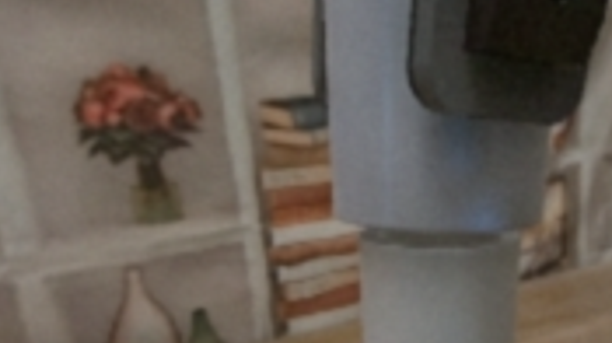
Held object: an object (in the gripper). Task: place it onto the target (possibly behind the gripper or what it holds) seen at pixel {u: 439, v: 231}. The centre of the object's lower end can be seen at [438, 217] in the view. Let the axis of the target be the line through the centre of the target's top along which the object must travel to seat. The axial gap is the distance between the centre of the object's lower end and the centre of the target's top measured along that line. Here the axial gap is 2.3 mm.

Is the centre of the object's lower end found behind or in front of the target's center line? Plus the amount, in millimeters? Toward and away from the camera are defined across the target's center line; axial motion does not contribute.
Unclear from this view: probably between 3.0 mm in front and 12.0 mm behind. A closer look or another angle would help.

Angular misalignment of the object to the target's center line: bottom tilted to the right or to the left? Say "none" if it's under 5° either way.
none
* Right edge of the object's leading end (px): [541, 219]
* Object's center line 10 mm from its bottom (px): [439, 150]
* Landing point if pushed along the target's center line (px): [438, 231]
